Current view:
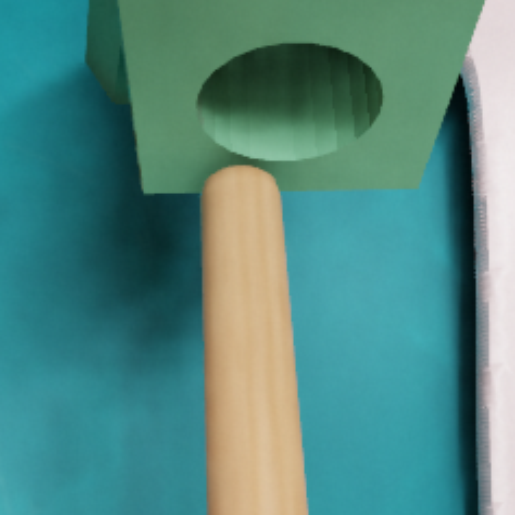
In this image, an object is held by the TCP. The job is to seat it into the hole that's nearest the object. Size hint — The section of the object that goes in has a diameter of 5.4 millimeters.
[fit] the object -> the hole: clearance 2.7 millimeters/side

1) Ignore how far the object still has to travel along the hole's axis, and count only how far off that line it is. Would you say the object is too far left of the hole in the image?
Yes
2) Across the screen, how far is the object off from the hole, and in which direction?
3.3 mm to the left
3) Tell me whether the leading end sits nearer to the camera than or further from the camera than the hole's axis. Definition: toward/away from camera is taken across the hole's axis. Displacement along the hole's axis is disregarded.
further
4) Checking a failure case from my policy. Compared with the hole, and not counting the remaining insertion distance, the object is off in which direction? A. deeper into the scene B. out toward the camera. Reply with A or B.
A
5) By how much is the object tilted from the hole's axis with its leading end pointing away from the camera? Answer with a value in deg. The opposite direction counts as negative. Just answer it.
-1
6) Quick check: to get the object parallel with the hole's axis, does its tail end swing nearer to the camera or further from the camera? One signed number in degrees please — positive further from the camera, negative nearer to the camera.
-1
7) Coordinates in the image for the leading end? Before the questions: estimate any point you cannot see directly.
(239, 180)
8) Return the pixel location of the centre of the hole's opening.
(289, 107)
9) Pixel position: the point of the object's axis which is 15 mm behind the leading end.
(251, 405)
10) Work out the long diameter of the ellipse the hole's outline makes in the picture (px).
187 px
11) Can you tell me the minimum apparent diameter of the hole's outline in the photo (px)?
118 px
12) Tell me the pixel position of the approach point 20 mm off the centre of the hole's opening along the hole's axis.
(314, 434)
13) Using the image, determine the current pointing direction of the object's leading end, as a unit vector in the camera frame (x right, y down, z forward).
[-0.06, -0.93, 0.35]
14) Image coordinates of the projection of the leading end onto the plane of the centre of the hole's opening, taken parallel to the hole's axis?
(238, 164)
